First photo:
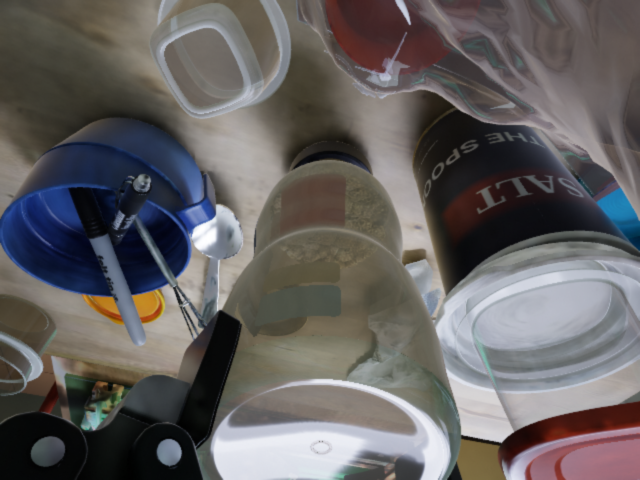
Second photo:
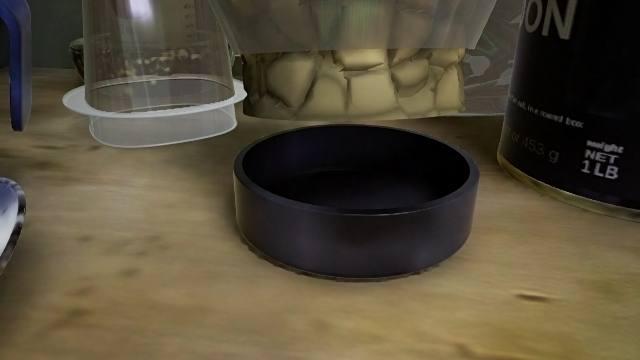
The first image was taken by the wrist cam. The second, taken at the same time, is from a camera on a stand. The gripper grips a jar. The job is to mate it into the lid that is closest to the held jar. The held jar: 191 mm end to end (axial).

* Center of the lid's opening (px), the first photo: (330, 190)
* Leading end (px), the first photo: (329, 197)
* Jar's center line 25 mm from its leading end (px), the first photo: (329, 212)
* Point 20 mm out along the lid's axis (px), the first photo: (330, 206)
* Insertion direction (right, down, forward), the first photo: [0.03, -0.64, 0.77]
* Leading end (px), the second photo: (352, 109)
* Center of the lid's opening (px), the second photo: (354, 159)
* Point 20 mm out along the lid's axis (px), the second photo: (357, 84)
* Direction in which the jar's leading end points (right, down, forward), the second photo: [0.02, 0.97, 0.23]
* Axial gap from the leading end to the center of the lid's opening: 12.8 mm
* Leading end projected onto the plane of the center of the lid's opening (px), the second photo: (351, 155)
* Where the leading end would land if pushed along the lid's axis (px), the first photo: (330, 187)

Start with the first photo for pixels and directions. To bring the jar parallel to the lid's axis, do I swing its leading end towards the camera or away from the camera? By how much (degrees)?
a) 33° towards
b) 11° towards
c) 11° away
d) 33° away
b

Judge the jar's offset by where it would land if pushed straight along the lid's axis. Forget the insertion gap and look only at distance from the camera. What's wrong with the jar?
Too close to the camera.

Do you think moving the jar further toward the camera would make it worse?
Yes

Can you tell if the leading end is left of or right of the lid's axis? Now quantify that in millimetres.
0.3 mm left
